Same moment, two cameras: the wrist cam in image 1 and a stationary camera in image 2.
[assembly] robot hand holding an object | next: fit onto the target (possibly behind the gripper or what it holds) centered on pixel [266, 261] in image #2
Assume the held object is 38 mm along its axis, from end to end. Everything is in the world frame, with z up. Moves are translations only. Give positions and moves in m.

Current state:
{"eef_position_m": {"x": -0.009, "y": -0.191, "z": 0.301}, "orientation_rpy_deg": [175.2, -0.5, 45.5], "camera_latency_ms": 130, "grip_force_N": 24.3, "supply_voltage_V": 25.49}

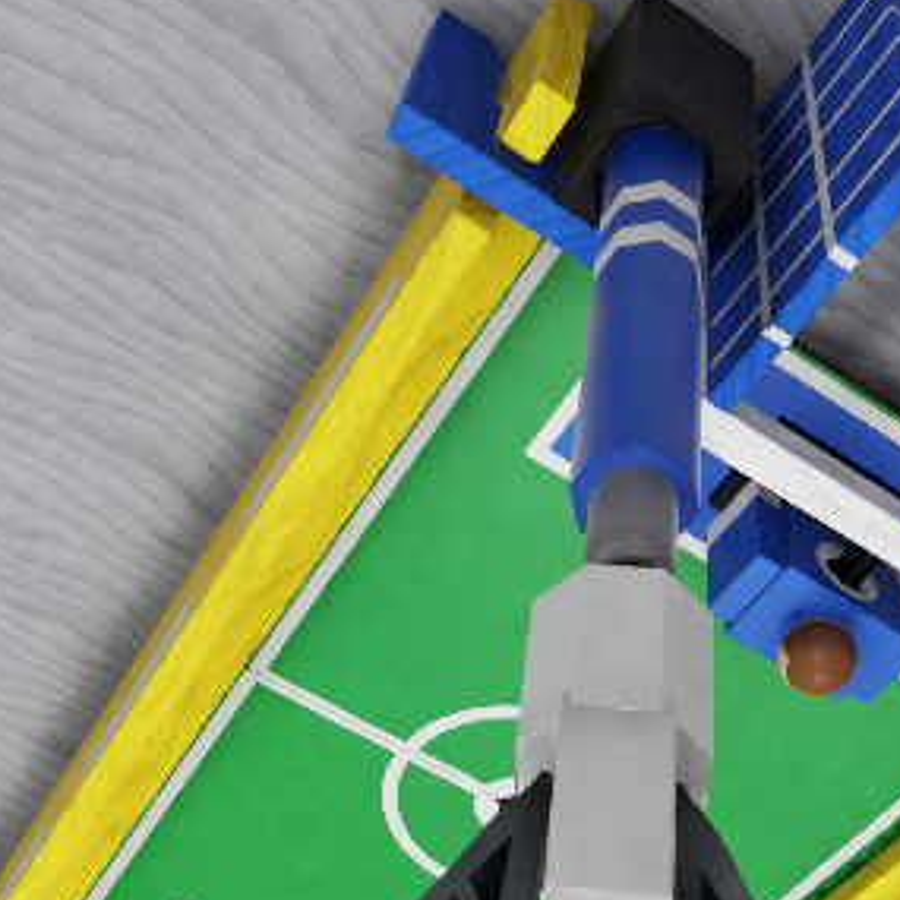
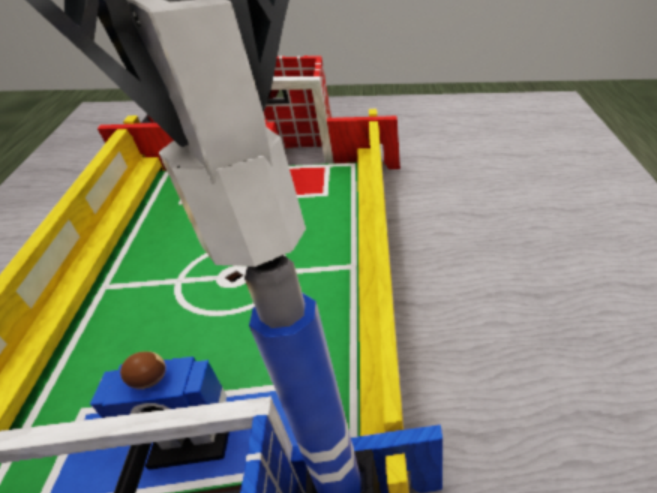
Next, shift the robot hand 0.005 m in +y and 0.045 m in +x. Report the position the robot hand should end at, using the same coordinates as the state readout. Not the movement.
{"x": 0.036, "y": -0.186, "z": 0.301}
